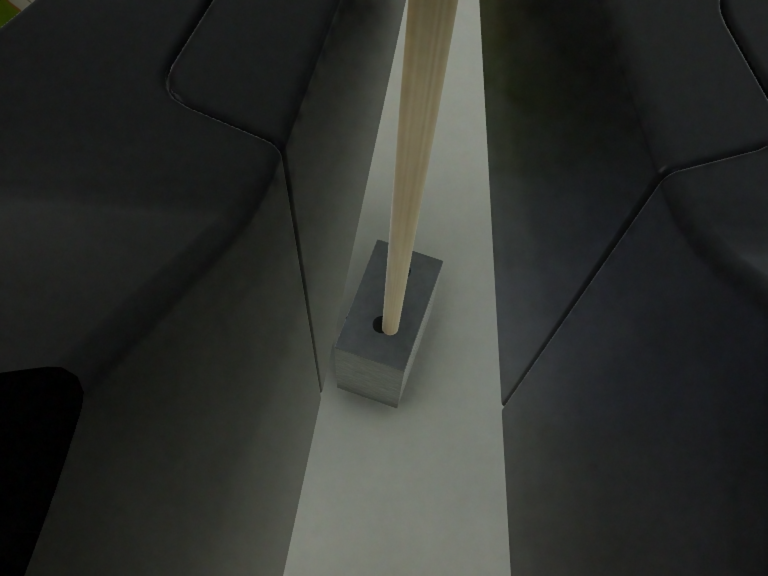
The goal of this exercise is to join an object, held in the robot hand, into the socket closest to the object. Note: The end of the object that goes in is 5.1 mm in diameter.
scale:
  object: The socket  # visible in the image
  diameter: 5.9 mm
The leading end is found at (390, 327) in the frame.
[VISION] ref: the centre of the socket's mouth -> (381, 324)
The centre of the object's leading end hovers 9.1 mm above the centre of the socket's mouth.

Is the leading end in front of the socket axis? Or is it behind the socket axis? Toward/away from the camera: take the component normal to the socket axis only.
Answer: in front
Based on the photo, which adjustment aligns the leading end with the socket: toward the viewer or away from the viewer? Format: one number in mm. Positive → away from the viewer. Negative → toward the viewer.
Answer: 4.2
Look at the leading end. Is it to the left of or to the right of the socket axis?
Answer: right
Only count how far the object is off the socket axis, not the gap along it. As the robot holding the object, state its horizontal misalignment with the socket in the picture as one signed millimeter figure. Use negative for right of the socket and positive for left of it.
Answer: -2.7 mm
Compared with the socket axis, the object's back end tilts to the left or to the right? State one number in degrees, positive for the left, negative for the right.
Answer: 0
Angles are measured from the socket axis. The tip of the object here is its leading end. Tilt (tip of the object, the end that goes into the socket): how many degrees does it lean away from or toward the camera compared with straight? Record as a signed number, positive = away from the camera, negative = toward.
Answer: 6°
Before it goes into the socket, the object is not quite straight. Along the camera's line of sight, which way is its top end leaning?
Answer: Toward the camera
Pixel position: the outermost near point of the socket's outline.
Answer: (380, 333)
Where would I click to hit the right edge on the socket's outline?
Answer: (390, 325)
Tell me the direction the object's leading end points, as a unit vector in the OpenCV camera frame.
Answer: [-0.03, 0.30, 0.95]
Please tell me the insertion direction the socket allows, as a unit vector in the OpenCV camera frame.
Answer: [-0.03, 0.39, 0.92]
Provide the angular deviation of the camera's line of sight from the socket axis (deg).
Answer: 21 degrees
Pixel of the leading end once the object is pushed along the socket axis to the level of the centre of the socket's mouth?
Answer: (388, 337)
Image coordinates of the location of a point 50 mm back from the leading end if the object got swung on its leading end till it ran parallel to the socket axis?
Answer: (398, 257)
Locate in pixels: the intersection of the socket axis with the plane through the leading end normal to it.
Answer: (382, 314)
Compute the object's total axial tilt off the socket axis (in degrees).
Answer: 6 degrees
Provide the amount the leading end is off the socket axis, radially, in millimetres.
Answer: 5.0 mm
